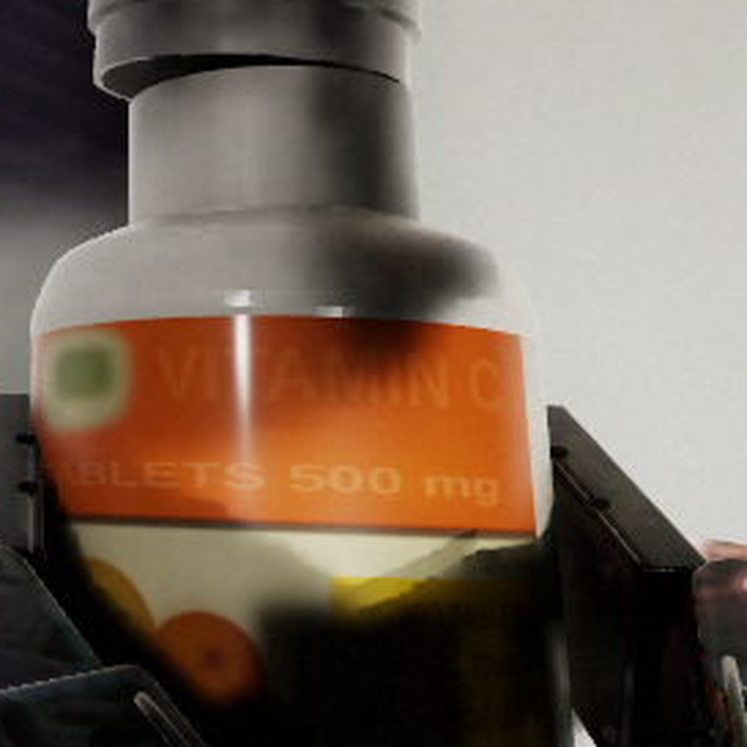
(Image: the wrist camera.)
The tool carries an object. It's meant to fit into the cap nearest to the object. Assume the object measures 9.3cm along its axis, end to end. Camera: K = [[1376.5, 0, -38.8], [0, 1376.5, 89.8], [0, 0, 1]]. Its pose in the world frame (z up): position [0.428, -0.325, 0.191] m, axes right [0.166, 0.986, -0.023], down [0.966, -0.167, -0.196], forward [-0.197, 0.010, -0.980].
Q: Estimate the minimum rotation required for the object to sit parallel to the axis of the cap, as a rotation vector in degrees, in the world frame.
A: [1, 5, -3]
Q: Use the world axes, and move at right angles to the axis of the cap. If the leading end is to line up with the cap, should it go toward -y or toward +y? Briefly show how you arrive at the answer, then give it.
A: Move to the right ≈ -2.6 mm, along [0.25, 0.95, 0.18]
Move further from the camera ≈ 2.8 mm, along [0.04, 0.17, -0.98]
y: -2.6 × 0.95 + 2.8 × 0.17 = -2.0 mm
Final answer: -y
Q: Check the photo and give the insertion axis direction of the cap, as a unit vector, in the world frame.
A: [-0.97, 0.25, 0.00]
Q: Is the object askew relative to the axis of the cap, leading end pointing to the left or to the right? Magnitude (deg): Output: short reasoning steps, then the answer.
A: Leading end at (269, 108)
50 mm back along its center line: (282, 556)
If it were straight, that would be at (248, 551)
The difference has a component of 33.3 px to the right
At about 9.45 px/mm, that's 33.3 / 9.45 = 3.5 mm
Its tail end leans asin(3.5 / 50) = 4° that way, so its leading end points to the left
Final answer: 4° left
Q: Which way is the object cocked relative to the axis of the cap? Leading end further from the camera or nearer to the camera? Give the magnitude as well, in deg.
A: 5° further
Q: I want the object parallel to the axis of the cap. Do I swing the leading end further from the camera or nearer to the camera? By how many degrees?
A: 5° nearer
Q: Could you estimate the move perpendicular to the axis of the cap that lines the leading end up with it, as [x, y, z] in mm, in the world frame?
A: [-0.5, -2.0, -3.2]
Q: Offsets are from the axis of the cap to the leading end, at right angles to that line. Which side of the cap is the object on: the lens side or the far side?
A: the lens side
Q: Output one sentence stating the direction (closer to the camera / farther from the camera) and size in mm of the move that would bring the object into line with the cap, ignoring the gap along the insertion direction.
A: Move it 2.8 mm farther from the camera.
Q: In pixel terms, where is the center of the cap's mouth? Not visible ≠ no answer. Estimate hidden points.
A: (247, 88)
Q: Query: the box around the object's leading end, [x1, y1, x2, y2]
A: [129, 65, 415, 143]
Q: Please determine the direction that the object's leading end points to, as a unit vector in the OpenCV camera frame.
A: [0.04, -0.96, 0.29]
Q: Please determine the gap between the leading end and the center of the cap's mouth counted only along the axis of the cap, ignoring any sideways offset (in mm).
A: 2.9
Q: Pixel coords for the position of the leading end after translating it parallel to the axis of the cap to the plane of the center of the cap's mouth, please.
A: (270, 84)
